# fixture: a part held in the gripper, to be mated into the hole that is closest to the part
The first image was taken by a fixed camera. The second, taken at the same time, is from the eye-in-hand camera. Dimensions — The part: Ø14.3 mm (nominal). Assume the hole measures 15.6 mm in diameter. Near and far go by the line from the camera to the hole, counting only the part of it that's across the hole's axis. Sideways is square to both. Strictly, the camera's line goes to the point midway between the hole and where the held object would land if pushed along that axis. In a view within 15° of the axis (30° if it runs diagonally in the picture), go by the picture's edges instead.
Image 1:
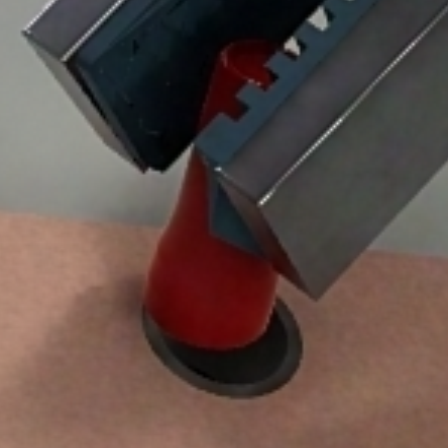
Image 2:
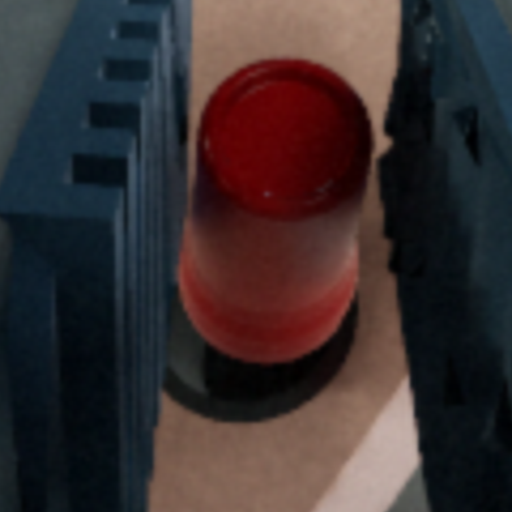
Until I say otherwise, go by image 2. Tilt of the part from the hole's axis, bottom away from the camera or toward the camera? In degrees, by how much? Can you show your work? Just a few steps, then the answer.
Bottom at (265, 281)
30 mm back along its center line: (284, 147)
If it were straight, that would be at (176, 124)
The difference has a component of 70.4 px toward the camera
At about 15.0 px/mm, that's 70.4 / 15.0 = 4.7 mm
Its rear end leans asin(4.7 / 30) = 9° that way, so its bottom points away from the camera
Answer: 9° away
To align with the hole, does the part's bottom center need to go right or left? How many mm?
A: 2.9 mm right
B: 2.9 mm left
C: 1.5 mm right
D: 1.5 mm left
B
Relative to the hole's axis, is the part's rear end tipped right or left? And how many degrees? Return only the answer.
9° right
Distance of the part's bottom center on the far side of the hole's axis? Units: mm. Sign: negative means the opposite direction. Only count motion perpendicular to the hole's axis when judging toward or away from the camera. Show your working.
Image 2: bottom at (265, 281), hole at (244, 313)
Image 1: bottom at (206, 308), hole at (224, 329)
Let g be the gap along the axis, d the offset away from image 2's camera, and s the offset to the right in image 2
s ≈ 2.9 mm
In image 2 it looks 1.2 mm out along the axis: 0.34 g + 0.94 d - 0.04 s = 1.2
In image 1 it looks 1.2 mm out along the axis: 0.67 g - 0.74 d - 0.09 s = 1.2
Solving: g = 2.7 mm, d = 0.4 mm
Answer: 0.4
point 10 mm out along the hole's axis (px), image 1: (252, 276)
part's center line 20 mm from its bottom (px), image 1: (243, 164)
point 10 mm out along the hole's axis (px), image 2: (219, 277)
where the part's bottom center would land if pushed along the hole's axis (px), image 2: (271, 291)
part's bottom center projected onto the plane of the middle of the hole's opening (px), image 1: (199, 322)
